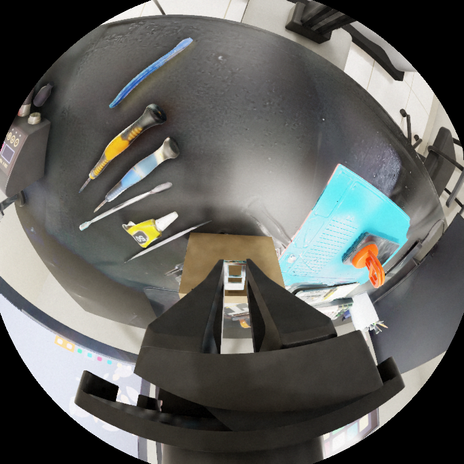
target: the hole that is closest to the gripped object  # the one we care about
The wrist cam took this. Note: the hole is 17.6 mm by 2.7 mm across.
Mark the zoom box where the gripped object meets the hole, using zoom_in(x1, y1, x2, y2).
zoom_in(170, 240, 270, 340)
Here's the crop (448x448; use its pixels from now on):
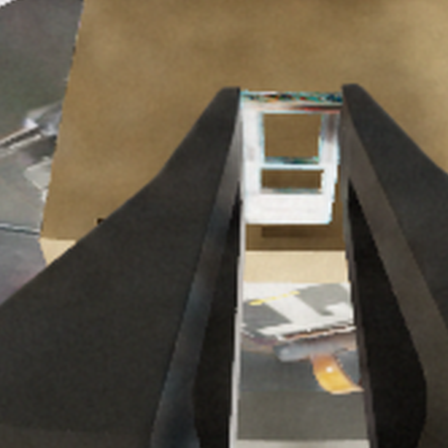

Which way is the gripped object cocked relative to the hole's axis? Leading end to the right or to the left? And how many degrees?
Right, 4.5°

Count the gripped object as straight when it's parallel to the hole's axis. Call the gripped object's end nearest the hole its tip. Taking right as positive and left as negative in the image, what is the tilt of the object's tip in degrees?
4.5°

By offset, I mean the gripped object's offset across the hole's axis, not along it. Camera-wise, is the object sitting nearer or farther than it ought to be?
nearer

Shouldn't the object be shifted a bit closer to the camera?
No

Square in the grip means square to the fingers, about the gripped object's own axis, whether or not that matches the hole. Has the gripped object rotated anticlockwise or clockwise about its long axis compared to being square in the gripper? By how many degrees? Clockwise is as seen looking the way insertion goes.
Clockwise, 1.5°
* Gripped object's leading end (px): (286, 221)
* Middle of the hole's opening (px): (304, 232)
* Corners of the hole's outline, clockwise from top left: (261, 226), (345, 227), (346, 238), (261, 237)
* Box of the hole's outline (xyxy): [261, 226, 346, 238]
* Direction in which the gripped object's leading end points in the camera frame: [-0.03, 0.76, 0.65]
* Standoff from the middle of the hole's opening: 11.8 mm
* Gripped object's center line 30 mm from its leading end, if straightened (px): (308, 130)
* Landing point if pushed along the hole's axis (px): (280, 248)
